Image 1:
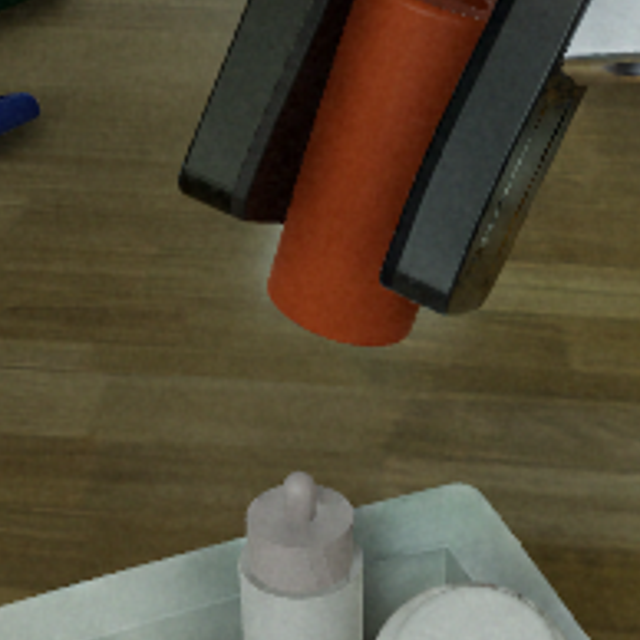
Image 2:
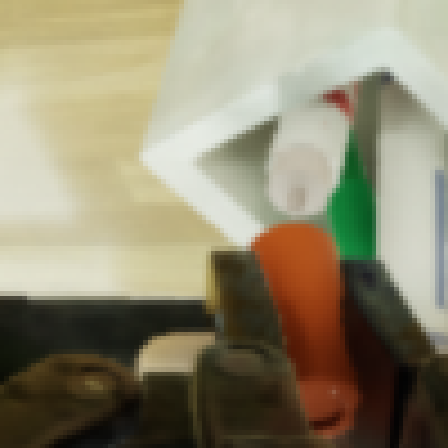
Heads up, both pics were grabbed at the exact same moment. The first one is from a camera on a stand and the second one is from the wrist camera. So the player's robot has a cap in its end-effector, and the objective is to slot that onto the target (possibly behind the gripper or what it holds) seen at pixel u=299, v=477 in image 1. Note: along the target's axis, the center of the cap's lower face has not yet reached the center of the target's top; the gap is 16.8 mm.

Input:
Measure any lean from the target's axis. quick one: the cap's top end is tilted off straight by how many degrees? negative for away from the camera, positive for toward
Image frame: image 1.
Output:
-7°
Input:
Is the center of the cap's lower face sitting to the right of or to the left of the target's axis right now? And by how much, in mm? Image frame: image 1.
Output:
Right, 5 mm
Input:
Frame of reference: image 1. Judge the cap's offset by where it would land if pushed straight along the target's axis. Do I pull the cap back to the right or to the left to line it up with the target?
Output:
left
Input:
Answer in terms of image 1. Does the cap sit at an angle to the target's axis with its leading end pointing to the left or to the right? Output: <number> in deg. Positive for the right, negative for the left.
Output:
-17
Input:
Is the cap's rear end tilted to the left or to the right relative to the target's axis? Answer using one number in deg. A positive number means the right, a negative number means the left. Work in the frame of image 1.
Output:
17
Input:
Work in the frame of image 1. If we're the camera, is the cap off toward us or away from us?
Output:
away from us
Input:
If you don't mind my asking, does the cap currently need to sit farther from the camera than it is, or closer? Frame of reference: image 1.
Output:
closer
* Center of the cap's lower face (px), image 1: (339, 306)
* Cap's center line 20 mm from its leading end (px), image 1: (399, 126)
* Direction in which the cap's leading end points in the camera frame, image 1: [-0.29, 0.77, 0.57]
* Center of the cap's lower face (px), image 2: (291, 257)
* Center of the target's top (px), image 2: (293, 213)
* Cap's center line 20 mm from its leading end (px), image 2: (305, 344)
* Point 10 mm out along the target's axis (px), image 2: (286, 256)
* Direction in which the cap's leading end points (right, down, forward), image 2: [-0.01, -0.61, 0.79]
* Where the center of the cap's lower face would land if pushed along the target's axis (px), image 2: (303, 182)
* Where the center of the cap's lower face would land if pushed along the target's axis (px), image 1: (339, 428)
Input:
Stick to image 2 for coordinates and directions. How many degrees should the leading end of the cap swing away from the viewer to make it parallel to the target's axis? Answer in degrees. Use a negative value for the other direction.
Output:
-13
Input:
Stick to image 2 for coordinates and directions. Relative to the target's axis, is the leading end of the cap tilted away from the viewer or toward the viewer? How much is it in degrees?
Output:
Away, 13°
